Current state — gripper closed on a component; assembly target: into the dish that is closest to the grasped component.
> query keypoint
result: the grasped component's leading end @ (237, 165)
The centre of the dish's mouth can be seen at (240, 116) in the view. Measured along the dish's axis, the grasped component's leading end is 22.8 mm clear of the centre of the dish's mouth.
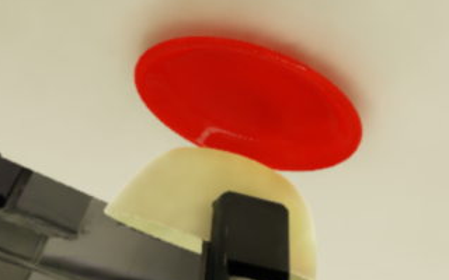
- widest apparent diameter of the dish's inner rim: 212 px
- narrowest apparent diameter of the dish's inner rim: 99 px
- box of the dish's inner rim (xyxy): [143, 48, 347, 163]
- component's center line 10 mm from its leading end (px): (229, 189)
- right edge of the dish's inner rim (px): (341, 149)
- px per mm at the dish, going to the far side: 1.1
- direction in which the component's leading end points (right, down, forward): [0.32, -0.90, 0.28]
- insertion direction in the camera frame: [0.31, -0.88, 0.37]
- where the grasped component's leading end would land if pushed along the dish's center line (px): (253, 116)
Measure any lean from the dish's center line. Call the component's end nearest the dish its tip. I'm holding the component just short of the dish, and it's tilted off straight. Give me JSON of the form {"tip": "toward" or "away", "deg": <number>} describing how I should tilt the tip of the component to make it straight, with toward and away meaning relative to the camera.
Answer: {"tip": "away", "deg": 5}
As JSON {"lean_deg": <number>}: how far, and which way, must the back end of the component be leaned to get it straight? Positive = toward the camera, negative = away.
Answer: {"lean_deg": 5}
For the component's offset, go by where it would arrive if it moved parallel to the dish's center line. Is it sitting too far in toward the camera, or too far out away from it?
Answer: Too far in toward the camera
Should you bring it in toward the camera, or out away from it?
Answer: Out away from it
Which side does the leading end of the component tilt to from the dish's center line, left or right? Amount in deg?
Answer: right, 1 degree
